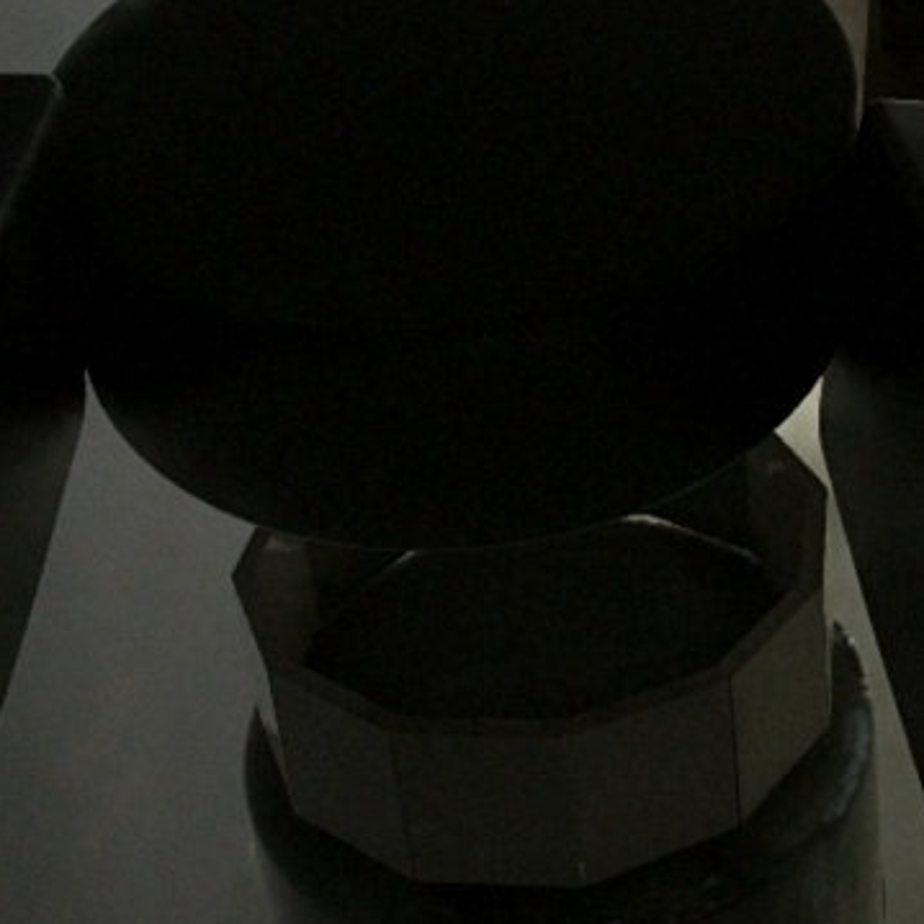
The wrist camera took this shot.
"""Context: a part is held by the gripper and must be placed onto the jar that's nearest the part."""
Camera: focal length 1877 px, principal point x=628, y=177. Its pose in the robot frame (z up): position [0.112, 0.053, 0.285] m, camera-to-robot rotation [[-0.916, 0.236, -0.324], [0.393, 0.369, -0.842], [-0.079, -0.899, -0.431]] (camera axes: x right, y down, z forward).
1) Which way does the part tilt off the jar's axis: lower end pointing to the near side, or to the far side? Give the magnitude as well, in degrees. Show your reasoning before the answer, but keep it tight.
Lower end at x=470, y=275
10 mm back along its center line: x=449, y=135
If it were straight, that would be at x=449, y=118
The difference has a component of 13.7 px to the near side
At about 7.2 px/mm, that's 13.7 / 7.2 = 1.9 mm
Its top leans asin(1.9 / 10) = 11° that way, so its lower end points to the far side
So: 11° to the far side
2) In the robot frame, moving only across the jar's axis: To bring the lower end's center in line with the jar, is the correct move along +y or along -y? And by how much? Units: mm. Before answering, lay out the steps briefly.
Move right ≈ 1.8 mm, along [-0.96, 0.27, 0.00]
Move to the far side ≈ 3.3 mm, along [-0.27, -0.96, 0.00]
y: 1.8 × 0.27 + 3.3 × -0.96 = -2.7 mm
So: 2.7 mm -y
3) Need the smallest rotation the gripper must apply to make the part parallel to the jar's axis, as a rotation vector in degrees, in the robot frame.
[10, -3, 0]
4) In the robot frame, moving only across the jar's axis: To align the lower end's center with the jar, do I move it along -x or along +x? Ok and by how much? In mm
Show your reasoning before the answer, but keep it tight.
Move right ≈ 1.8 mm, along [-0.96, 0.27, 0.00]
Move to the far side ≈ 3.3 mm, along [-0.27, -0.96, 0.00]
x: 1.8 × -0.96 + 3.3 × -0.27 = -2.6 mm
So: 2.6 mm -x
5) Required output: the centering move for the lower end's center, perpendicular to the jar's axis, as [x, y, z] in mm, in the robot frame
[-2.6, -2.7, 0.0]
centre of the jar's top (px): x=532, y=531
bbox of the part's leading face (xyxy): [87, 69, 851, 560]
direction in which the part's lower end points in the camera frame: [0.06, 0.80, 0.60]
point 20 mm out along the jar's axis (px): x=498, y=258
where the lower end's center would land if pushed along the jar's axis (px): x=508, y=566
